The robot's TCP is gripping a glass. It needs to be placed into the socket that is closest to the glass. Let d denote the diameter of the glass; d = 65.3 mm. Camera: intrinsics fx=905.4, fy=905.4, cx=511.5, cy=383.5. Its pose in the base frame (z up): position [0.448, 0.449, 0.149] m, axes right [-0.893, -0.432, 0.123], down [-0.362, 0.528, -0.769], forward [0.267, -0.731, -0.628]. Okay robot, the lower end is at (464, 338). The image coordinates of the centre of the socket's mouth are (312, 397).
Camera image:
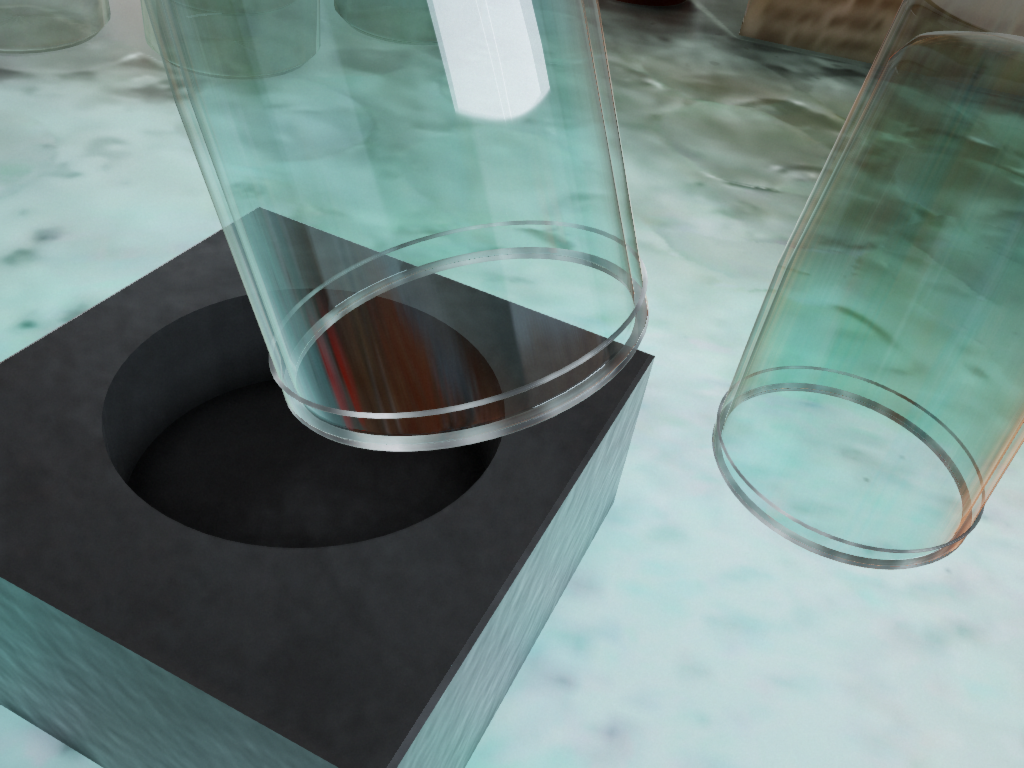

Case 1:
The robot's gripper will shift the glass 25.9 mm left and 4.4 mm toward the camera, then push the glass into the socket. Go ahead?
Not yet. Swing the glass's rear end 18° right and 8° toward the camera, pivoting on its lower end. Then make that move, and slide it straight in.
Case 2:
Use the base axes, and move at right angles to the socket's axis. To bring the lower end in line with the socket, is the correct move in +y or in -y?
+y
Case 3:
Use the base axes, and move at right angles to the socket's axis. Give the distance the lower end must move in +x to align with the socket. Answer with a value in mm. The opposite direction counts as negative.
20.2
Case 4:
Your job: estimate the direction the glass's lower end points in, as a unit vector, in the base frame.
[-0.33, -0.04, -0.94]
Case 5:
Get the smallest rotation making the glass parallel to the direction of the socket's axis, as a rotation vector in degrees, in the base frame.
[2, -20, 0]
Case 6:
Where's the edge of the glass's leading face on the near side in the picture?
(465, 447)
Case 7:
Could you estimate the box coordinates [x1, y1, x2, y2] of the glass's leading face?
[285, 254, 649, 453]
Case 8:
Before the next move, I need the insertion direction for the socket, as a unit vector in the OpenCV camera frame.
[-0.12, 0.77, 0.63]
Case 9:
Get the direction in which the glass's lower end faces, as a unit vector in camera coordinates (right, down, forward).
[0.20, 0.83, 0.53]
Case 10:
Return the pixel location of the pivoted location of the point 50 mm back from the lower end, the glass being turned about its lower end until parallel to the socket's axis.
(497, 53)
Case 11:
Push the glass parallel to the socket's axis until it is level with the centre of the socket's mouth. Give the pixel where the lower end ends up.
(459, 388)
